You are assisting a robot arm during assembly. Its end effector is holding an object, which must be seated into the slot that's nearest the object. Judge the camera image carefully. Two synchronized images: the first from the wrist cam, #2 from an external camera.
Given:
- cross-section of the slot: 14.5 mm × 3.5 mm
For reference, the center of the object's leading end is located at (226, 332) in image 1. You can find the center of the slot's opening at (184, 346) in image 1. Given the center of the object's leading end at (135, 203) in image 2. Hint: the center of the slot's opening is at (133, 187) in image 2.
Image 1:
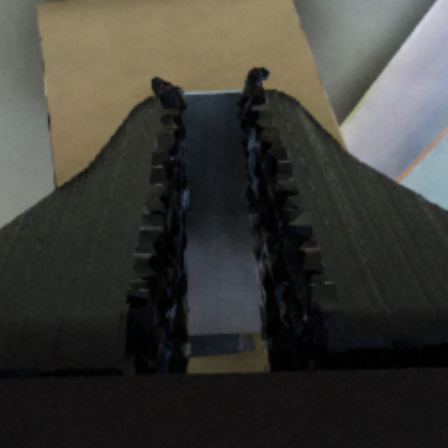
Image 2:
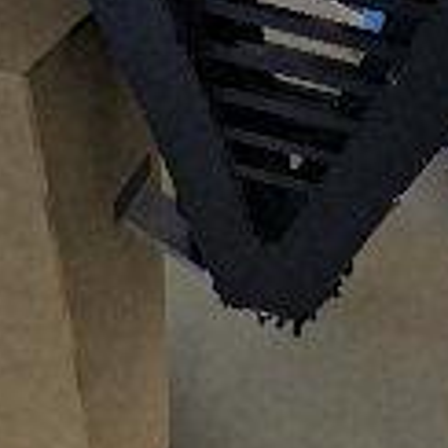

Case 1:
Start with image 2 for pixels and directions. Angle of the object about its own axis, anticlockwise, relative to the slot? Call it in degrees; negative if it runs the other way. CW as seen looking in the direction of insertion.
-4
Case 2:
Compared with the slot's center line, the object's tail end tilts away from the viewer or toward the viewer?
Away
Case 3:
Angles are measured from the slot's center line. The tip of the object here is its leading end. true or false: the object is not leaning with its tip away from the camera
true
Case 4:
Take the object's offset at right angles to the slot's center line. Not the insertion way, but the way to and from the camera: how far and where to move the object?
4.8 mm farther from the camera
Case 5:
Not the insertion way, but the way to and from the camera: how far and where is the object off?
4.8 mm too close to the camera
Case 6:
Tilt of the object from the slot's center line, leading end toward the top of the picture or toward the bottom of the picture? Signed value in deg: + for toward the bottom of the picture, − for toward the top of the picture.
-21
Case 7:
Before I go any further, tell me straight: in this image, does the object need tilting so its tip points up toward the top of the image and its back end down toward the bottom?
No
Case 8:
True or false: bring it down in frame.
False
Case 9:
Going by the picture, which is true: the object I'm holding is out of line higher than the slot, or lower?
lower
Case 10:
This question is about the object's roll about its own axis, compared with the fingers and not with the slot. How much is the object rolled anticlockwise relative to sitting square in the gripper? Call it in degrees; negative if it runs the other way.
2
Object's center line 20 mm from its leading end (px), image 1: (218, 179)
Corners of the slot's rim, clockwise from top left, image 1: (127, 343), (239, 330), (243, 349), (129, 363)
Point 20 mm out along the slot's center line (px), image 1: (176, 226)
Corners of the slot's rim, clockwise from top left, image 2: (146, 157), (147, 175), (118, 219), (117, 200)
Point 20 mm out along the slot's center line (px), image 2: (247, 215)
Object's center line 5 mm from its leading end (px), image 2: (162, 221)
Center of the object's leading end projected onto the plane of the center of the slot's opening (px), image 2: (121, 199)
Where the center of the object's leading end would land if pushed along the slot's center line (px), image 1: (227, 346)
